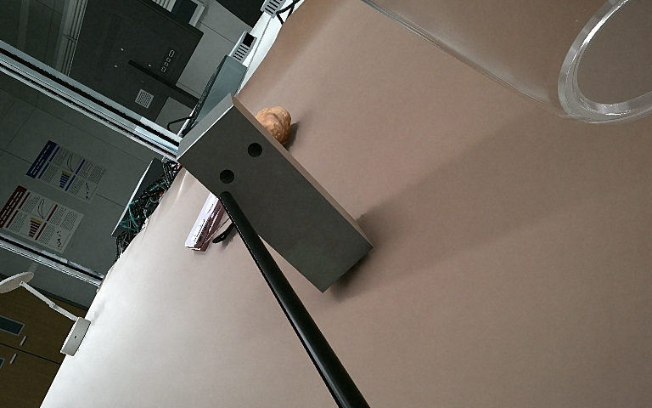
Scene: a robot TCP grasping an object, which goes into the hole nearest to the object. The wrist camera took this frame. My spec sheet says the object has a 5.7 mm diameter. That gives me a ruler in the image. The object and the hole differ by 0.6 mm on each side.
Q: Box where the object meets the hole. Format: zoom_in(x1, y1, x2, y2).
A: zoom_in(160, 150, 260, 250)
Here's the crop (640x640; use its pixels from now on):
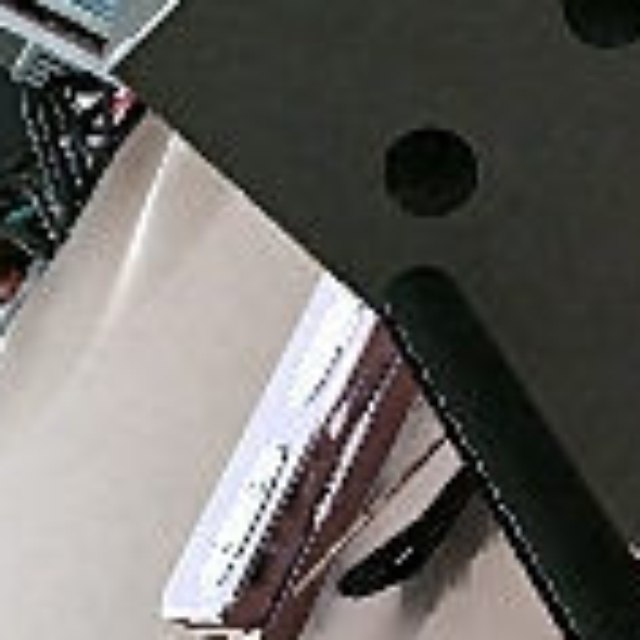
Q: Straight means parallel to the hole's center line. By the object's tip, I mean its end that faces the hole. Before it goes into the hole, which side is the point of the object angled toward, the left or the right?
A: It's angled toward the left.
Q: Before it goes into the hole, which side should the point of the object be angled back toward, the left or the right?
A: It should be angled back toward the right.
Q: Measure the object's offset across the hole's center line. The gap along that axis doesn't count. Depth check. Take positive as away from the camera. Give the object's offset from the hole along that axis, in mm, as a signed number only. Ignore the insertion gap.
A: +1
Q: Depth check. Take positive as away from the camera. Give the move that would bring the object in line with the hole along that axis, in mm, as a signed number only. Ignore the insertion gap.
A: -1
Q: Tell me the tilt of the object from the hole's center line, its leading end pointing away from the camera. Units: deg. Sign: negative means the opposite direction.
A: -2.5
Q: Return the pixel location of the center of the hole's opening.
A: (431, 172)
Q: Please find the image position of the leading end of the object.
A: (422, 306)
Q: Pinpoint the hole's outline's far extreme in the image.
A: (434, 217)
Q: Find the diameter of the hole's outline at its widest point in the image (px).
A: 95
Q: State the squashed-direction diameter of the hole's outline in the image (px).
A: 89
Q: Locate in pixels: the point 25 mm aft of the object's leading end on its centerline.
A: (508, 447)
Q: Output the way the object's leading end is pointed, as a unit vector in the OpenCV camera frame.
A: [-0.38, -0.36, 0.86]
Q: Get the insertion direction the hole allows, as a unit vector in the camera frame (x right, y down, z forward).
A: [-0.20, -0.34, 0.92]
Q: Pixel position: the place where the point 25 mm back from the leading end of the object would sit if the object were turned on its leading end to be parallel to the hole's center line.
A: (432, 440)
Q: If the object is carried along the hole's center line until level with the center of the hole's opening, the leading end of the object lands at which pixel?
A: (413, 192)
